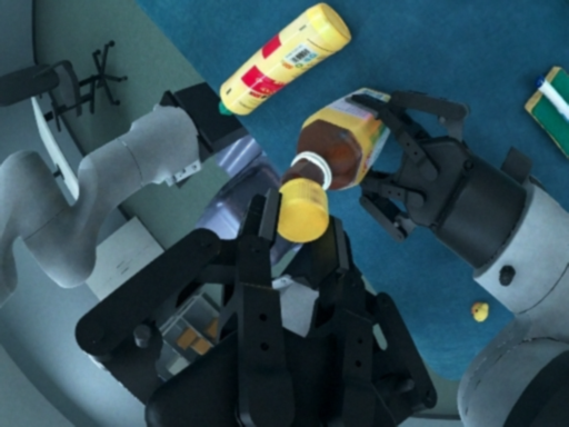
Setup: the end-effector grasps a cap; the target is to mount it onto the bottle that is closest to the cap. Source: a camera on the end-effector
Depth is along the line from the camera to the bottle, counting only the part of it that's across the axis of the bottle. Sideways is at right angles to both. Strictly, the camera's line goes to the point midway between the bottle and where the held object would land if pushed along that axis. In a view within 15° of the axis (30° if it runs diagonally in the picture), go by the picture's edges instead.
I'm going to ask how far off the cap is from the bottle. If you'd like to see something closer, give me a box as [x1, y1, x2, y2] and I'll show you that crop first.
[250, 120, 380, 250]
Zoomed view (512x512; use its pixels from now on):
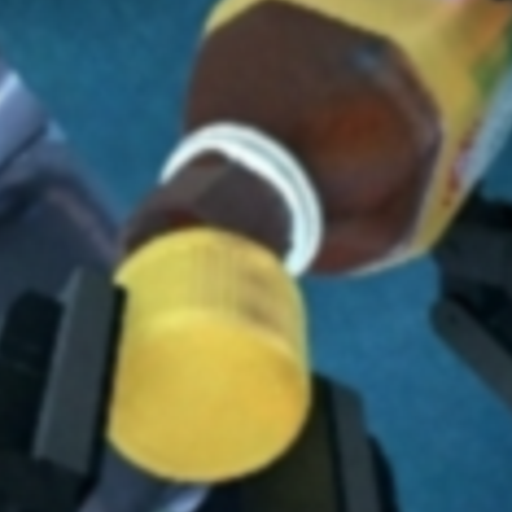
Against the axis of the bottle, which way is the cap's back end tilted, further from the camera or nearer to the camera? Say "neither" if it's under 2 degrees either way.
nearer
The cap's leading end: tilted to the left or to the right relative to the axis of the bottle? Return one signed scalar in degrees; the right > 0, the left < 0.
-21
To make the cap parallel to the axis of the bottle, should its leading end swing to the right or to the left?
right
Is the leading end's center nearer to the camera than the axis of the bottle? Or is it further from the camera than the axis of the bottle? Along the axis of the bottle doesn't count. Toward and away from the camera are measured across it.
nearer
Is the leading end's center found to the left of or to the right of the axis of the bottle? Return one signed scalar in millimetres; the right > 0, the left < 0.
7.2
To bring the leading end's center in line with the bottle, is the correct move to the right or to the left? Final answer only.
left
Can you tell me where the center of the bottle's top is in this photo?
(182, 266)
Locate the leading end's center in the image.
(200, 317)
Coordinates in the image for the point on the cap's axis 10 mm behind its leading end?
(198, 360)
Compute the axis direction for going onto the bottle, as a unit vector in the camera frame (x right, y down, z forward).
[0.51, -0.56, 0.65]
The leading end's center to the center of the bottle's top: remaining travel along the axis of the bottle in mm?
12.2 mm
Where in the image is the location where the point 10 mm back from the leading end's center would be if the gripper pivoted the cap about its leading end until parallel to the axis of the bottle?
(166, 355)
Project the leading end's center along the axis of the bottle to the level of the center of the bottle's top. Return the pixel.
(238, 275)
